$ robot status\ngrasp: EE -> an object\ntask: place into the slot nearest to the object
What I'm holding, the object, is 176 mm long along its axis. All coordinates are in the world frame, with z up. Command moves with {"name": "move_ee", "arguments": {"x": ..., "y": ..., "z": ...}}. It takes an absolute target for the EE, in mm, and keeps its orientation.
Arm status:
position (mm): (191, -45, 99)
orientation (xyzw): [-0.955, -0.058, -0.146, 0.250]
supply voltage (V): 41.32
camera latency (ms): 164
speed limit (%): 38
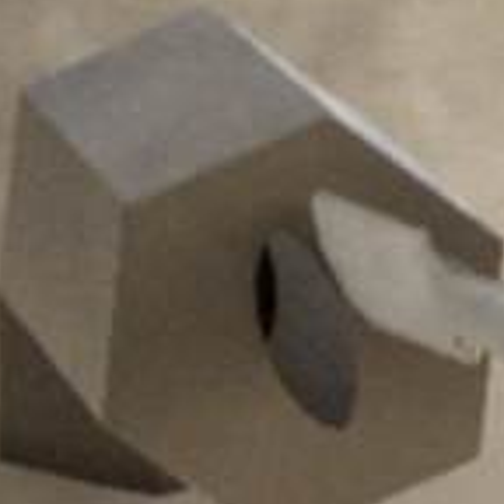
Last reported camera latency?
164 ms
